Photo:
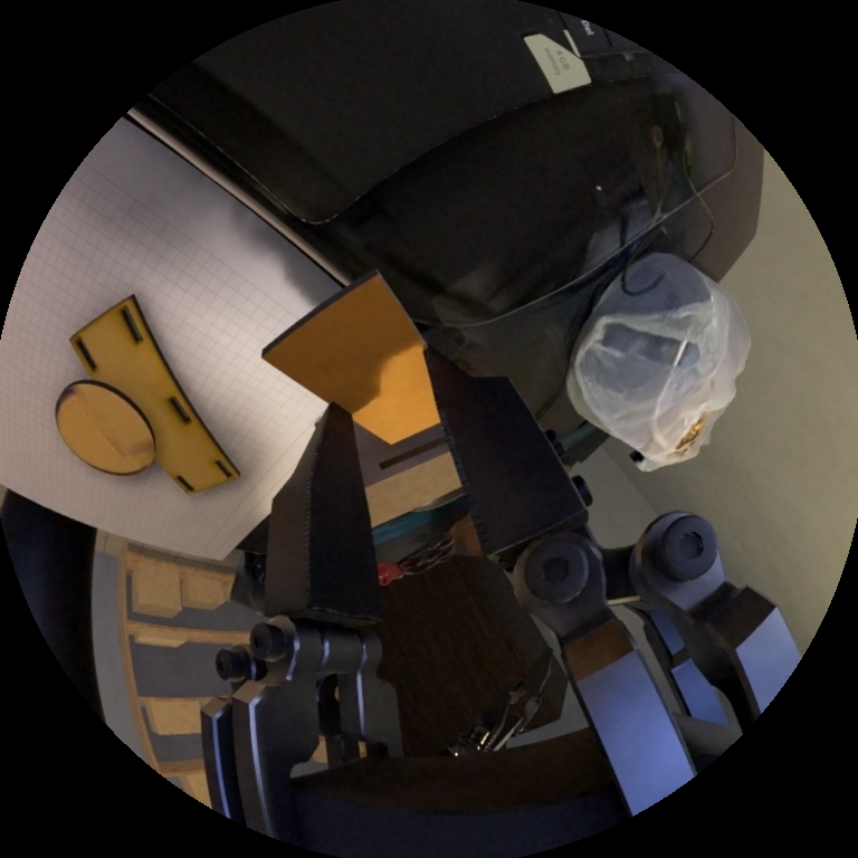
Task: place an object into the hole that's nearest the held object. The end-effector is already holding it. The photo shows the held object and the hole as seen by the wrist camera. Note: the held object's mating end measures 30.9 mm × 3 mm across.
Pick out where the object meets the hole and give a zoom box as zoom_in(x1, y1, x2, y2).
zoom_in(240, 210, 580, 550)
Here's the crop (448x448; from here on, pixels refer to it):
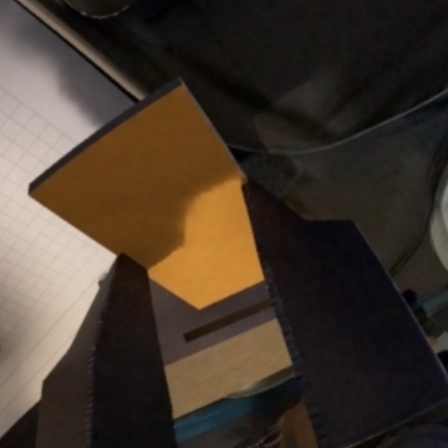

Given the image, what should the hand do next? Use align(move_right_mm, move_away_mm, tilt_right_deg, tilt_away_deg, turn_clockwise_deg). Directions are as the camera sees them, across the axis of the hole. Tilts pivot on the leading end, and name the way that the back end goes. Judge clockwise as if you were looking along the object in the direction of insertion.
align(-5.5, 2.0, 22, 15, -13)
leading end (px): (247, 283)
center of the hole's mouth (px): (230, 319)
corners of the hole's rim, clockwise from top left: (182, 334), (271, 296), (277, 304), (186, 343)
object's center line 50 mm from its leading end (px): (138, 175)
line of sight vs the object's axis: 33 degrees
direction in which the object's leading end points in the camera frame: [0.38, 0.37, 0.85]
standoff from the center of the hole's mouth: 18.5 mm
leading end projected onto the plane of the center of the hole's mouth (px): (248, 323)
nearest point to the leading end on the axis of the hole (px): (227, 279)
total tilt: 27 degrees
